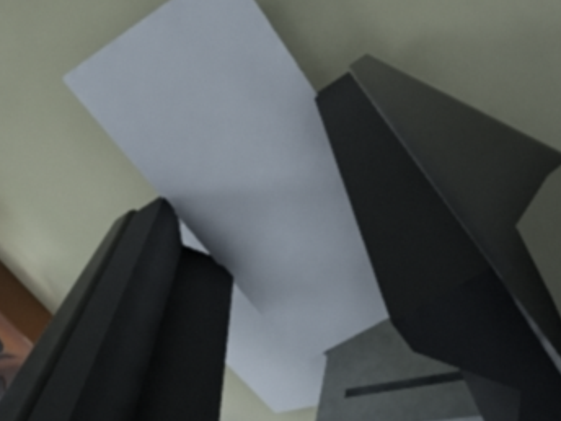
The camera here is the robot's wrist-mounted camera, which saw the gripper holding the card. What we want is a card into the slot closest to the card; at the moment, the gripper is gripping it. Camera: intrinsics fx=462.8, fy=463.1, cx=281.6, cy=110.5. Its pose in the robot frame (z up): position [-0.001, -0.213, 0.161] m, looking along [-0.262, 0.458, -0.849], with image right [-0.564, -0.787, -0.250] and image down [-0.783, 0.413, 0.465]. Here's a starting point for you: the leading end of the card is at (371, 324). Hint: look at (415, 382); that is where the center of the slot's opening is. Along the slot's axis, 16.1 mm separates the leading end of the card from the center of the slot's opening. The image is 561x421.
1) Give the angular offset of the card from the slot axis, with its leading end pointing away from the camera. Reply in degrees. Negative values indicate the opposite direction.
1

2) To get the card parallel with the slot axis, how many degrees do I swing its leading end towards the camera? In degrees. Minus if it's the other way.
1

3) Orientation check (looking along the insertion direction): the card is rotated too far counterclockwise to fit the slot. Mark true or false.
True

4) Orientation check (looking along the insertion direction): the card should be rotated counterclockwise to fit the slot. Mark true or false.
False

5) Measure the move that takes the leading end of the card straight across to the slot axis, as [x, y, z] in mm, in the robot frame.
[0.0, -1.4, 2.1]

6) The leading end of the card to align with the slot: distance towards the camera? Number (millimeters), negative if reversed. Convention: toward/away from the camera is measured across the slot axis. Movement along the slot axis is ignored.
2.5

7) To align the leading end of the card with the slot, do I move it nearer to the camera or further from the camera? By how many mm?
nearer, 2.5 mm

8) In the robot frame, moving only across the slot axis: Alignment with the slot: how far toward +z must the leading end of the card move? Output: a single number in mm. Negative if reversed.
2.1

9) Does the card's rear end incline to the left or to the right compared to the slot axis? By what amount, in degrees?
right, 1°

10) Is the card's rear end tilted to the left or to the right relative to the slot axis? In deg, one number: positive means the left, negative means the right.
-1

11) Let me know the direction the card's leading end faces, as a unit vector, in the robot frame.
[-1.00, 0.01, 0.00]

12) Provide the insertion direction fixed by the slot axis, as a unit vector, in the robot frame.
[-1.00, 0.00, 0.00]
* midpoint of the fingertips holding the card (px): (271, 189)
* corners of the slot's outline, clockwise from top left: (345, 389), (498, 364), (500, 374), (344, 398)
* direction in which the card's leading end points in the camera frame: [0.55, 0.79, 0.27]
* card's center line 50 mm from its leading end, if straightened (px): (226, 137)
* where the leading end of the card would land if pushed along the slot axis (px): (409, 374)
